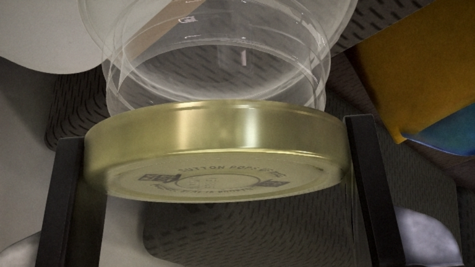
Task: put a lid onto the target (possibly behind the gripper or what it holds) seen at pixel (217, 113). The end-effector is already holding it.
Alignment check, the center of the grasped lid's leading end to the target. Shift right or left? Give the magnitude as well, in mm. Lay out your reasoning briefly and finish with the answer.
Leading end at (217,143), target at (217,113)
Gap along the axis ≈ 9.6 mm
Pushed straight on, it lands at (217,112)
Its miss has a component of 0.7 px right
Scale that way ≈ 3.72 px/mm
Offset = 0.7 / 3.72 = 0.2 mm
So: Left, 0.2 mm
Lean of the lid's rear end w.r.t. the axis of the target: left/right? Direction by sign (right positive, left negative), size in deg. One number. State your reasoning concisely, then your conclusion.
Leading end at (217,143)
10 mm back along its center line: (219,181)
If it were straight, that would be at (217,177)
The difference has a component of 1.3 px right
At about 4.01 px/mm, that's 1.3 / 4.01 = 0.3 mm
Its rear end leans asin(0.3 / 10) = 2° that way, so its leading end points left
So: 2
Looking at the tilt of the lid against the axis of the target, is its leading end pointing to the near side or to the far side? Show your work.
Leading end at (217,143)
10 mm back along its center line: (219,181)
If it were straight, that would be at (217,177)
The difference has a component of 5.0 px to the far side
At about 1.82 px/mm, that's 5.0 / 1.82 = 2.7 mm
Its rear end leans asin(2.7 / 10) = 16° that way, so its leading end points to the near side
So: Near side
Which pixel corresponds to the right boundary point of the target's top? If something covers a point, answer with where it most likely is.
(325,114)
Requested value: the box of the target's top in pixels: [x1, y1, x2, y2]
[104, 36, 326, 165]
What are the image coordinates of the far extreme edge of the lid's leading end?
(216,169)
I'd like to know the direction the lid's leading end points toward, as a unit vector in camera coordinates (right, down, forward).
[-0.04, -0.96, 0.28]
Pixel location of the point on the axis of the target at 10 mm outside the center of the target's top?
(217,145)
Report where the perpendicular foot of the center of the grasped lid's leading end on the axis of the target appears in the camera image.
(217,144)
